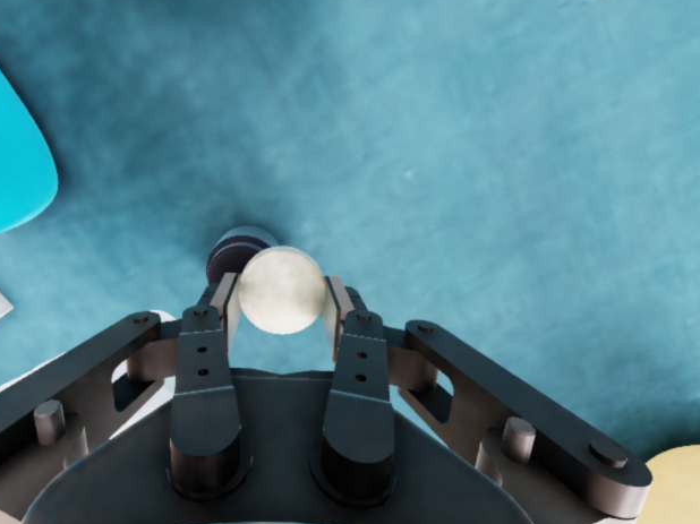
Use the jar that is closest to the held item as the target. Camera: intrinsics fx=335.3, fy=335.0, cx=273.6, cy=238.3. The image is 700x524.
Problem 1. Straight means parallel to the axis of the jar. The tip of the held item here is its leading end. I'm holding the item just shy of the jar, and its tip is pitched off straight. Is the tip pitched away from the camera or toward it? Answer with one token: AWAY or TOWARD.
AWAY
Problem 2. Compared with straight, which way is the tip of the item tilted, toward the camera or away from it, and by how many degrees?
Away from the camera, 5°
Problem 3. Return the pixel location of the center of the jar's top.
[240, 279]
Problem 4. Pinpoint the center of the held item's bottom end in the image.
[281, 286]
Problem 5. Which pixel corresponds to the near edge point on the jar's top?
[246, 247]
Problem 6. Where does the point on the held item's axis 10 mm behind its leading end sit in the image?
[281, 293]
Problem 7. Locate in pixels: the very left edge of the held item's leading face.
[241, 278]
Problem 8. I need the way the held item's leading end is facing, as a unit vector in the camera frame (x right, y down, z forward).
[0.03, -0.19, 0.98]
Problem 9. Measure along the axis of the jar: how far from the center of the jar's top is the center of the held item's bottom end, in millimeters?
5.4 mm
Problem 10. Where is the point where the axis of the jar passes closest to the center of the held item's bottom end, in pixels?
[239, 284]
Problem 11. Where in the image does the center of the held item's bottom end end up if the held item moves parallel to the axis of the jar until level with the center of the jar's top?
[282, 281]
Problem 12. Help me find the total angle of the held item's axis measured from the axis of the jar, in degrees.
5
